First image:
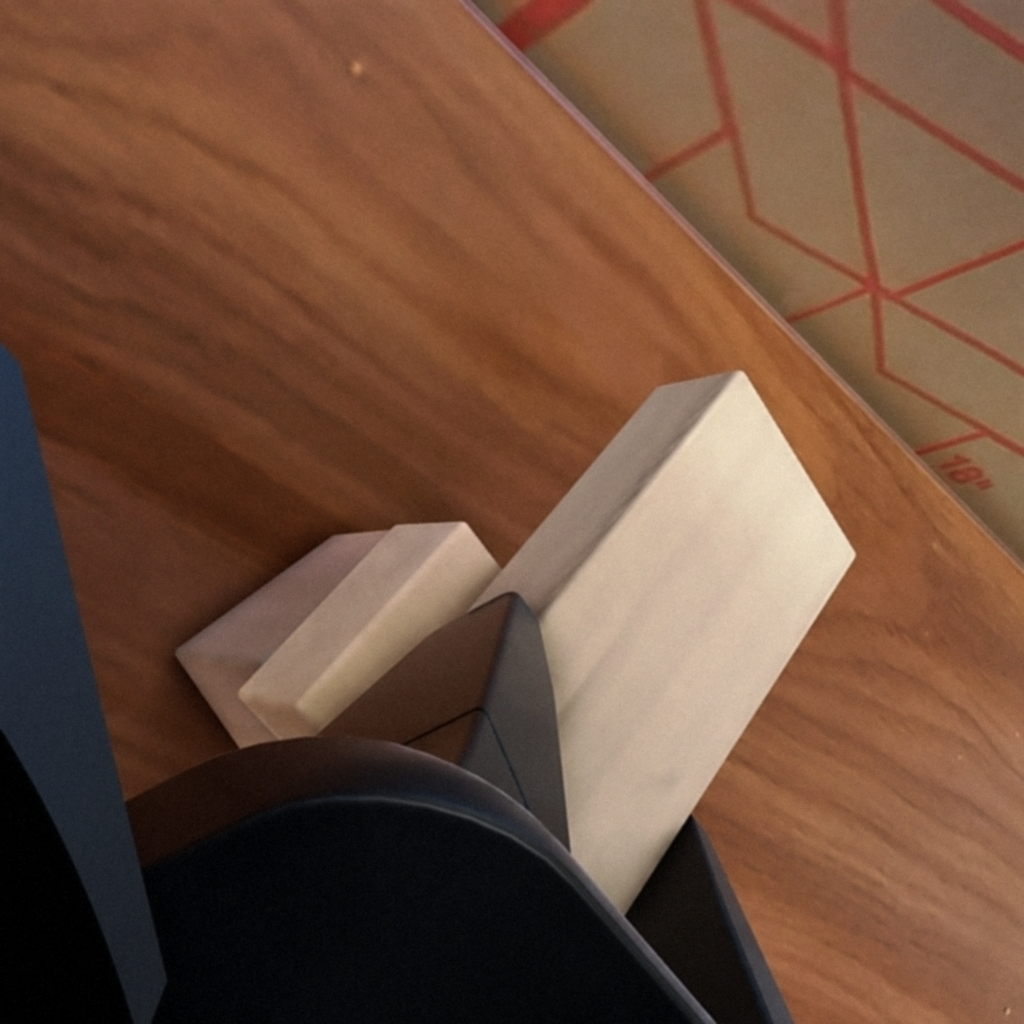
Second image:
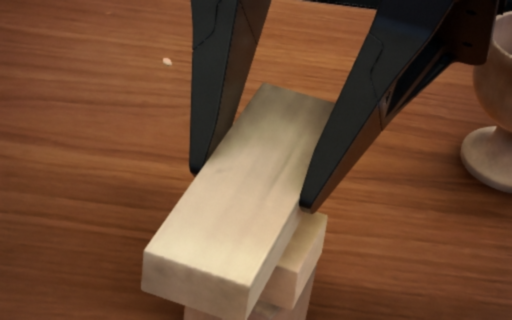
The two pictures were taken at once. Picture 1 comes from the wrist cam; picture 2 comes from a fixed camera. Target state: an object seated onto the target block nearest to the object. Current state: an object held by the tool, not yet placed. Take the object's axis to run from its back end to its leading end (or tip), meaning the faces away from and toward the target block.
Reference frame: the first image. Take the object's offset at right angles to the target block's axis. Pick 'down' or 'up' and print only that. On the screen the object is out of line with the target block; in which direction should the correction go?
up

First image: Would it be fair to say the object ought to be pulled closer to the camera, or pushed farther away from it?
pulled

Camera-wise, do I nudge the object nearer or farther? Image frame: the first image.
nearer
